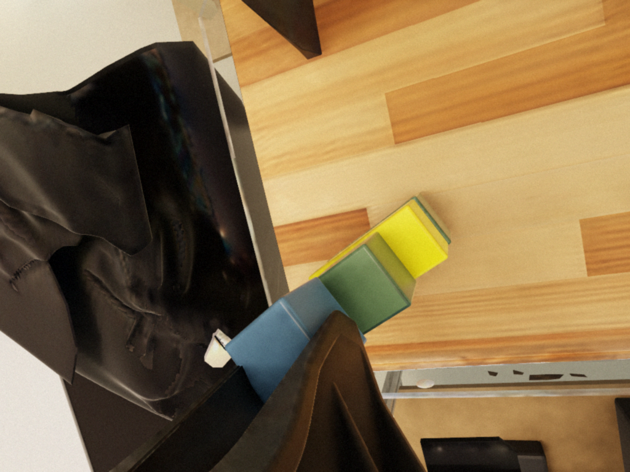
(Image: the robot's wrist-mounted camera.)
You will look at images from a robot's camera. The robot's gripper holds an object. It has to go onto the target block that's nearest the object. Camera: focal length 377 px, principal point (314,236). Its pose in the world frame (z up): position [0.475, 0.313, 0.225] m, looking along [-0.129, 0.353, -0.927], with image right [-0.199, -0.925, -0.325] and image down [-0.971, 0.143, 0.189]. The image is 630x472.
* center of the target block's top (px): (358,294)
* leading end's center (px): (314,328)
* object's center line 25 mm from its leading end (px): (284,356)
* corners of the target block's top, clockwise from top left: (307,284), (364,243), (412,305), (352,343)
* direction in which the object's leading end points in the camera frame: [0.38, -0.13, 0.91]
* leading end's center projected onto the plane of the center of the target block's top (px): (324,316)
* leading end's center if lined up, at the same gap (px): (350,306)
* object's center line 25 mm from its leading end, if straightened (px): (288,361)
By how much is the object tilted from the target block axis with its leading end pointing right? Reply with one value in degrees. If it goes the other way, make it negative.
4
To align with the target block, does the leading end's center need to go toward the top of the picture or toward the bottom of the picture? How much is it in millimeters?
up, 11 mm
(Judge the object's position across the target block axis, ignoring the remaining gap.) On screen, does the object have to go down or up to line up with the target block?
Up
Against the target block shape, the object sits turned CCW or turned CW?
CCW
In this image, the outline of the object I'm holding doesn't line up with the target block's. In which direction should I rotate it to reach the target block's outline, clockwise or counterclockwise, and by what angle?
Clockwise, 4°.
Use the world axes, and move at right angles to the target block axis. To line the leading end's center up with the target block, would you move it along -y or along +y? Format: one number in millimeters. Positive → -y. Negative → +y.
15
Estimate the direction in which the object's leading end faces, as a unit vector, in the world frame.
[-0.07, -0.05, -1.00]
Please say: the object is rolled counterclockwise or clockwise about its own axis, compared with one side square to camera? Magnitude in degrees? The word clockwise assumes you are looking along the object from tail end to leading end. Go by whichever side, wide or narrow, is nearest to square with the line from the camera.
clockwise, 4°
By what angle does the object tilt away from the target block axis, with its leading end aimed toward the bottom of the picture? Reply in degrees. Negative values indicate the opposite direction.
3
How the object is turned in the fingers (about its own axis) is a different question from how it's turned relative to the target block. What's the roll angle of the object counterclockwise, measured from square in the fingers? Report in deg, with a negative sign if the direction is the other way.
13
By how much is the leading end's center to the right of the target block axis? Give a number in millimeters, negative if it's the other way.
-14
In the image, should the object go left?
No
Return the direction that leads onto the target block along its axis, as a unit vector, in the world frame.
[0.00, 0.00, -1.00]
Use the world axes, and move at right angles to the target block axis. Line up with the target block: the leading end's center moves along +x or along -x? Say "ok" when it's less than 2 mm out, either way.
+x
